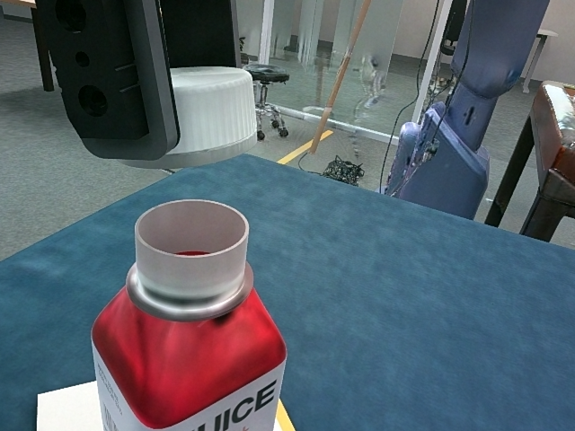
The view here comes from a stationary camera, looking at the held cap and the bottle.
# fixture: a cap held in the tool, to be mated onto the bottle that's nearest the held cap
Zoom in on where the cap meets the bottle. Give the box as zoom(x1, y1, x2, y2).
zoom(0, 0, 330, 330)
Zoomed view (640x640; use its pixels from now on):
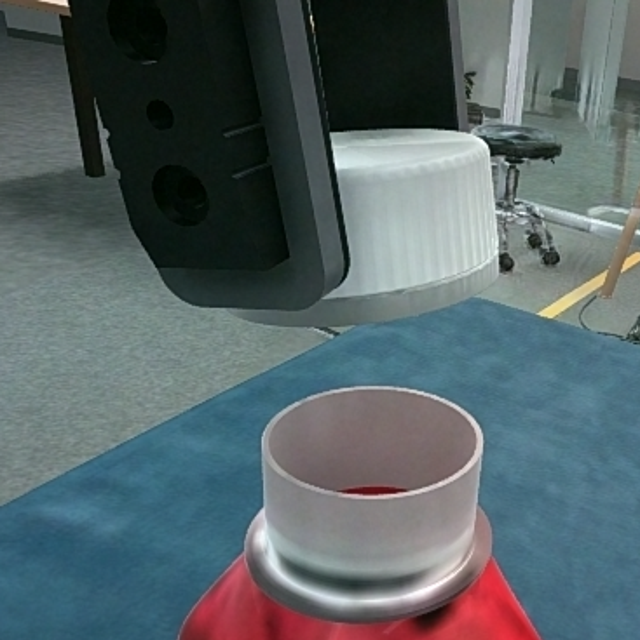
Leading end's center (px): (364, 281)
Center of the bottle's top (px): (375, 435)
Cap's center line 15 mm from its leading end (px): (348, 181)
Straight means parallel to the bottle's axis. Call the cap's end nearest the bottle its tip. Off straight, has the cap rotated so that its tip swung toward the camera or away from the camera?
Toward the camera
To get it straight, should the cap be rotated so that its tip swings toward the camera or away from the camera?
Away from the camera
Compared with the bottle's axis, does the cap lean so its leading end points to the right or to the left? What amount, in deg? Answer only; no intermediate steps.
Right, 9°
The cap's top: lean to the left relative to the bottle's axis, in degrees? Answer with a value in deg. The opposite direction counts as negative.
9
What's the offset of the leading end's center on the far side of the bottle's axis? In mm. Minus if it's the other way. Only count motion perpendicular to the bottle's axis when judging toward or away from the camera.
6.2
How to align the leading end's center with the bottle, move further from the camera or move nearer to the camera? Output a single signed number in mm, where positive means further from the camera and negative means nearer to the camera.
-6.2
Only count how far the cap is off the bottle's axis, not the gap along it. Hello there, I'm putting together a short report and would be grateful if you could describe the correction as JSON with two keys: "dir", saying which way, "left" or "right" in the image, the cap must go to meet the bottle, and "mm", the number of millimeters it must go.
{"dir": "right", "mm": 1.9}
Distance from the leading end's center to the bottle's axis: 6.5 mm
